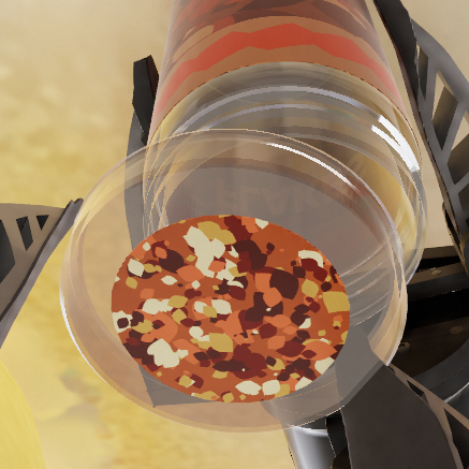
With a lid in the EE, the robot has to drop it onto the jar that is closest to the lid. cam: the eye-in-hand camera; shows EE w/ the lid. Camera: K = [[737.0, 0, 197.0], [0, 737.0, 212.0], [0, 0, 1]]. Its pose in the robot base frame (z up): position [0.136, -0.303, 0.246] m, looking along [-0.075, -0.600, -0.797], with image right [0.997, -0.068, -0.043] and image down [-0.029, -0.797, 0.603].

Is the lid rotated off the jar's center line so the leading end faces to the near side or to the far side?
far side
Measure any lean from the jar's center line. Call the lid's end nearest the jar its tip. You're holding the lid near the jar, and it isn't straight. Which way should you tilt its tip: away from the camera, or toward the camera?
toward
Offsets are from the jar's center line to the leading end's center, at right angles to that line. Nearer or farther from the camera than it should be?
nearer
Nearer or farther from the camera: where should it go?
farther
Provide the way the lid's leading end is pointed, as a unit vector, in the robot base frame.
[0.06, -0.10, -0.99]
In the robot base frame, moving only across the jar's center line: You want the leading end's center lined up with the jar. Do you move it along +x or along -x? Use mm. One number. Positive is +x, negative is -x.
+10.8
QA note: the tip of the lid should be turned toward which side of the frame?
Left
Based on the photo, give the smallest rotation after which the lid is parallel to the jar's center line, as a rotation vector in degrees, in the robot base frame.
[6, 3, 0]
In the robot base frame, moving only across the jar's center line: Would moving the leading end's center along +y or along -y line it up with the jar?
-y
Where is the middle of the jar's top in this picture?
(285, 248)
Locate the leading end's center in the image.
(232, 277)
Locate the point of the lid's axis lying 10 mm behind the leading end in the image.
(229, 309)
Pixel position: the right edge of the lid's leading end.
(404, 278)
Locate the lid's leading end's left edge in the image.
(71, 276)
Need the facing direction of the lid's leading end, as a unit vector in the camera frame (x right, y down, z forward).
[0.11, -0.52, 0.85]
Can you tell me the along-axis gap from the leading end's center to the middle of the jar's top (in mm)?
10.2 mm
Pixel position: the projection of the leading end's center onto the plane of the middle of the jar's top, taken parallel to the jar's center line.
(233, 244)
